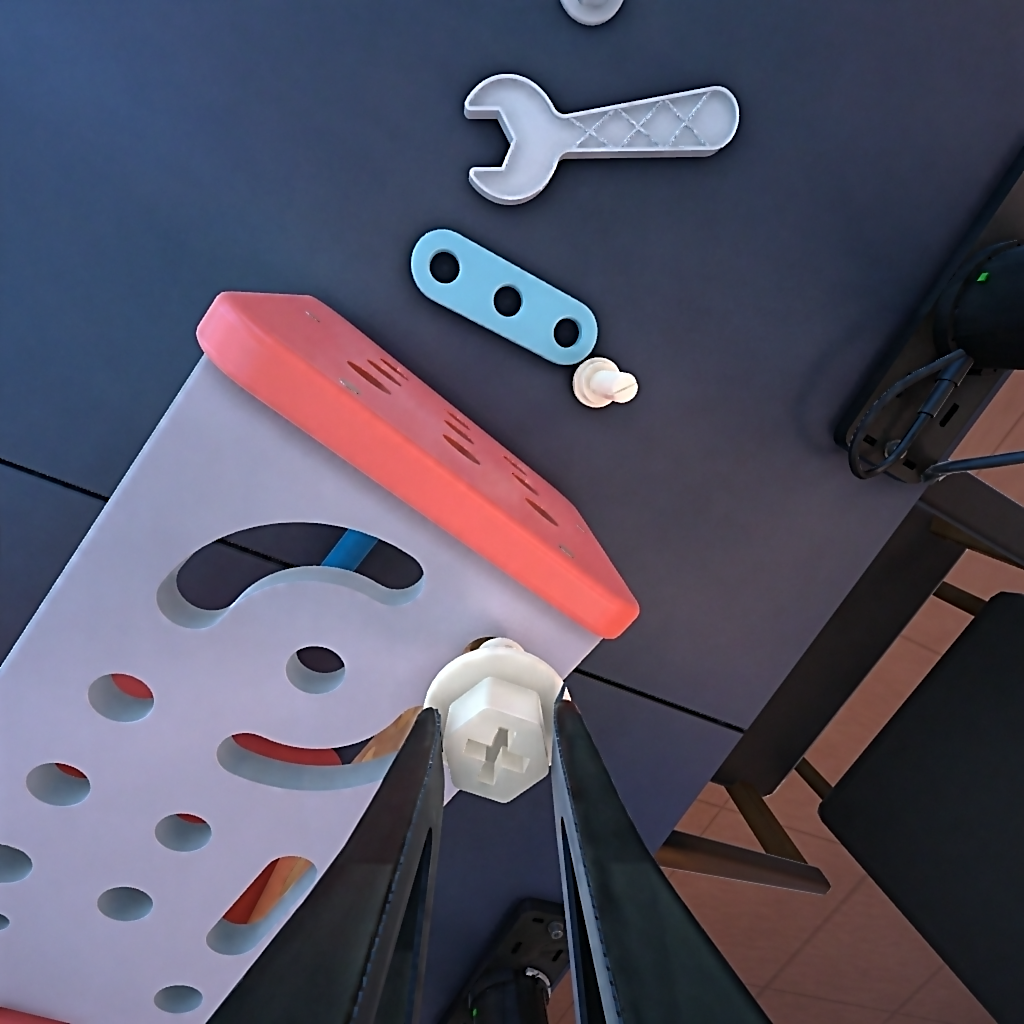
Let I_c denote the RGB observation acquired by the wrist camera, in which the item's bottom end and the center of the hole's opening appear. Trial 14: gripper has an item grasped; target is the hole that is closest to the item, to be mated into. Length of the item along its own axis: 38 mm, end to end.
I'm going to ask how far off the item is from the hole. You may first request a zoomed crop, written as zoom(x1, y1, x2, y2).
zoom(410, 560, 670, 820)
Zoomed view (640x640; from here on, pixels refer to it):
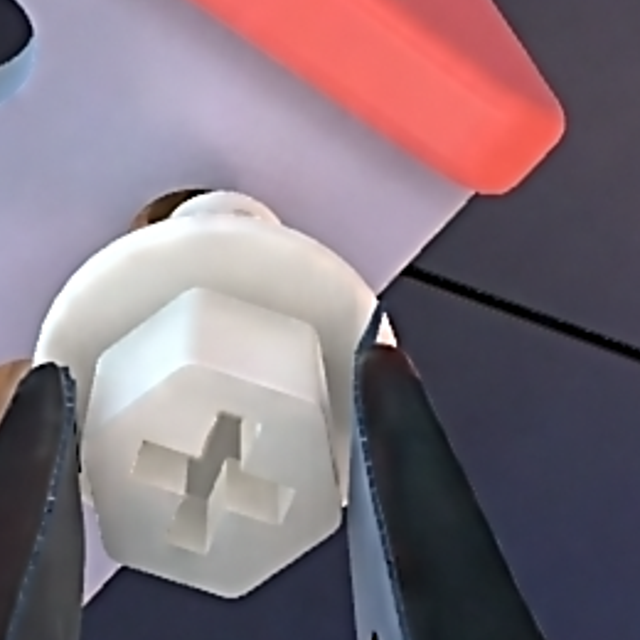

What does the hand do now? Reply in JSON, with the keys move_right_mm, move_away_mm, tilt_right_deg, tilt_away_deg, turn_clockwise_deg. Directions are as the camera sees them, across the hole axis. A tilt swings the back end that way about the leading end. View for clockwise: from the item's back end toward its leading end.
{"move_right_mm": -3.5, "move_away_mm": 3.6, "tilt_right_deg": 6, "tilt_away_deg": 7, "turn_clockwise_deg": 0}
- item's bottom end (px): (220, 239)
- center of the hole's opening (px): (190, 247)
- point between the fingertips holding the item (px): (217, 399)
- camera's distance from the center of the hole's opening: 14.1 cm
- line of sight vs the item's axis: 30°
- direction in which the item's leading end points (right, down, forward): [0.00, -0.21, 0.98]
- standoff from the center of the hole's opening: 0.44 cm
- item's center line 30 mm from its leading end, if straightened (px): (253, 447)
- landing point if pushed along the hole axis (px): (216, 216)
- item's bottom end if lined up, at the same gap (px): (193, 271)
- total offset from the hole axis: 0.50 cm
